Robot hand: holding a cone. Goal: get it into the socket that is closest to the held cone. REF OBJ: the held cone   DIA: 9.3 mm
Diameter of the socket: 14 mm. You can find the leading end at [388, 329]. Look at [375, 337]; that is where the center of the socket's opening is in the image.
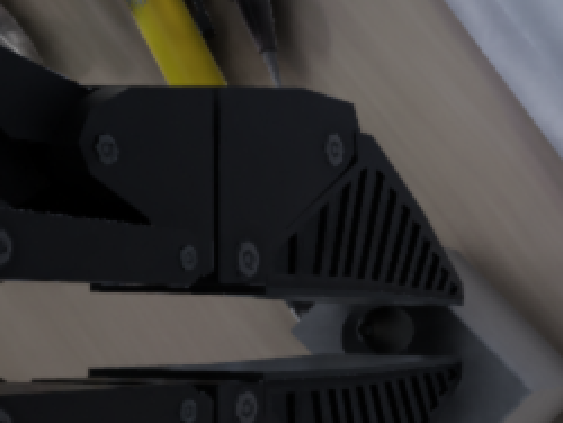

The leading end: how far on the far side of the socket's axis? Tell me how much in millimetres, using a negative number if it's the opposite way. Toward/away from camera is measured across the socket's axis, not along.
-4
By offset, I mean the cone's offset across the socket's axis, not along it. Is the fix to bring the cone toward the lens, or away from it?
Away from the lens, 4 mm.
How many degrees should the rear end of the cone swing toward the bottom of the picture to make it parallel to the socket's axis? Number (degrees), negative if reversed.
-1
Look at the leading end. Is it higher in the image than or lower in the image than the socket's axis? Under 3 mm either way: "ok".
ok
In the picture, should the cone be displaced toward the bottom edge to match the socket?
Yes
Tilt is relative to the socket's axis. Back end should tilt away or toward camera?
away
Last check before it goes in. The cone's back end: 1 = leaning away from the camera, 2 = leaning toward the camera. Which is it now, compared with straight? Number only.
2
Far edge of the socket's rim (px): [341, 337]
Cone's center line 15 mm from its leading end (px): [371, 330]
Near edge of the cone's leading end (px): [413, 330]
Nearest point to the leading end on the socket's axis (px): [370, 337]
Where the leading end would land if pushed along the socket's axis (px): [392, 330]
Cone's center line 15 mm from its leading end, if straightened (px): [348, 328]
